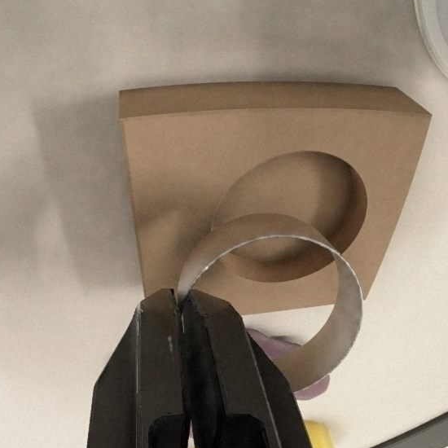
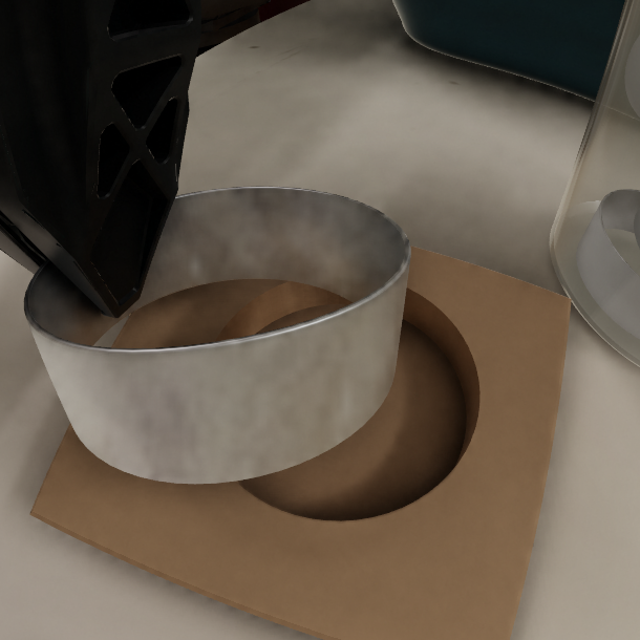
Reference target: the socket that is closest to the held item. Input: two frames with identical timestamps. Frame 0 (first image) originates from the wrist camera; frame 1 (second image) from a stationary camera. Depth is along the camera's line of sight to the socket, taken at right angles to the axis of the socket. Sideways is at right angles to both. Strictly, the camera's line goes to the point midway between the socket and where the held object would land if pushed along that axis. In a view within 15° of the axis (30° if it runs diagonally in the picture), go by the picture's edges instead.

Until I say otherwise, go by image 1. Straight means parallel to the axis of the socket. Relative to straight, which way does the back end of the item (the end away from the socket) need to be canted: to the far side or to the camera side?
Far side
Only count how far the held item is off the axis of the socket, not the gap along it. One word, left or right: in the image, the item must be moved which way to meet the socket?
right
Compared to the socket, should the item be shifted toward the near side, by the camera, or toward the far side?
Toward the near side, 3.7 mm.
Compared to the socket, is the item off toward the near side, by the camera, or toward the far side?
Toward the far side, 3.7 mm.
